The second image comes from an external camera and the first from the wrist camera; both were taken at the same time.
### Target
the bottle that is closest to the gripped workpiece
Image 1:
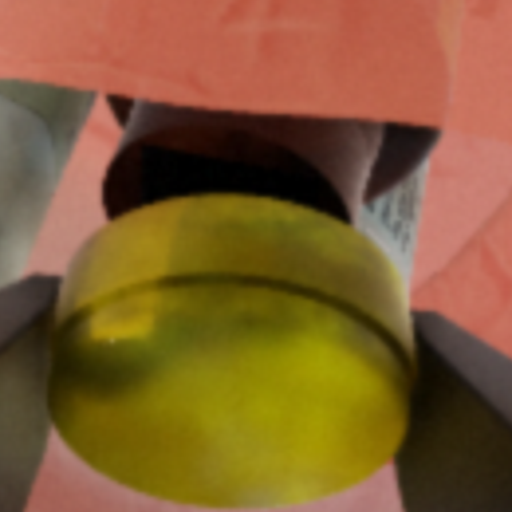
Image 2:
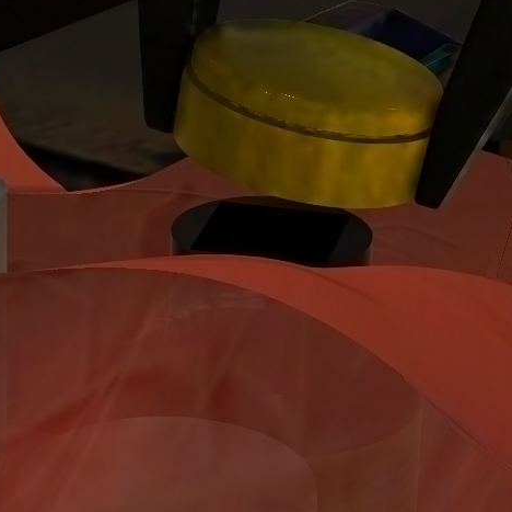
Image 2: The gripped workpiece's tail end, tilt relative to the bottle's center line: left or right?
Right
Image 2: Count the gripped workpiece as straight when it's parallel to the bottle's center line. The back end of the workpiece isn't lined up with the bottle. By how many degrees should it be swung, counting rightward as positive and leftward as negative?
-9°
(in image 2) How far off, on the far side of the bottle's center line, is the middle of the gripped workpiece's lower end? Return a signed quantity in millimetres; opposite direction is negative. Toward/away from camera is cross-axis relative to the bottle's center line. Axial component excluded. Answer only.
-1.0
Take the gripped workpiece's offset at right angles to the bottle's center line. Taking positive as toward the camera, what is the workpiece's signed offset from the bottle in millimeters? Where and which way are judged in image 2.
+1.0 mm
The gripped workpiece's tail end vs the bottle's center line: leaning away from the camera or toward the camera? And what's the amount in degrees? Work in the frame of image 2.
Toward, 1°
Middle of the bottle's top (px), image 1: [225, 222]
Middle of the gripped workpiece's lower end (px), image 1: [233, 316]
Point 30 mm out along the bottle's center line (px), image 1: [162, 431]
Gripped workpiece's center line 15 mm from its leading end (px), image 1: [226, 429]
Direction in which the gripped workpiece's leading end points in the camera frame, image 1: [0.02, -0.76, 0.65]
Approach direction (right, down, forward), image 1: [0.18, -0.75, 0.63]
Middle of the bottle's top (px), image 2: [272, 231]
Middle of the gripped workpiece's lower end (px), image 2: [300, 153]
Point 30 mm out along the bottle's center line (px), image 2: [280, 45]
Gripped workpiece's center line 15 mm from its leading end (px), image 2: [321, 62]
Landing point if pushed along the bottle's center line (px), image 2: [297, 235]
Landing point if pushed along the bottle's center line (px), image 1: [257, 230]
